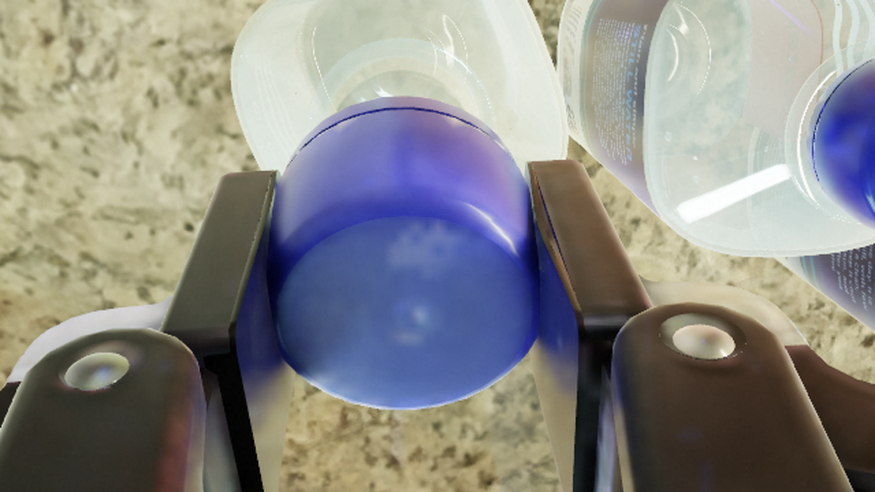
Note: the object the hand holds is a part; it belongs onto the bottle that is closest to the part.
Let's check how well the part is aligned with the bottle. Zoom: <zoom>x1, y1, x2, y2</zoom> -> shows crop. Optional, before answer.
<zoom>140, 0, 580, 440</zoom>
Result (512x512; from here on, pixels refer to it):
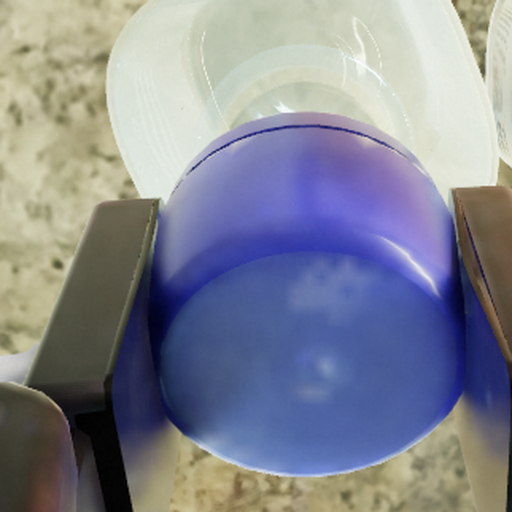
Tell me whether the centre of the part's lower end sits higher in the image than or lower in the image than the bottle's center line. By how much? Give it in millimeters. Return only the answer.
0 mm
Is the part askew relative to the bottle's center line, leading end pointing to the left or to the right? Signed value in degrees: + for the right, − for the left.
-1
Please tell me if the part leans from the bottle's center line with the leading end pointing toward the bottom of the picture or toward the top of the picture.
up
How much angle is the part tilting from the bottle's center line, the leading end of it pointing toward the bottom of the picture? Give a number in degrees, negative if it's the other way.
-20
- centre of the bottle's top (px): (304, 182)
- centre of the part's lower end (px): (305, 231)
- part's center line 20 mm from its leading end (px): (309, 359)
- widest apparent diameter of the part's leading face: 278 px
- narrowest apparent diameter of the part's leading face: 231 px
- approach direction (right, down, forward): [-0.03, -0.29, 0.96]
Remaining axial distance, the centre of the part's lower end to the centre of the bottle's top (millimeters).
Hard to tell when looking along the axis: roughly 21 to 36 mm. A side view would settle it.
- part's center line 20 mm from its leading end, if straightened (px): (304, 287)
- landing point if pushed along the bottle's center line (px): (306, 178)
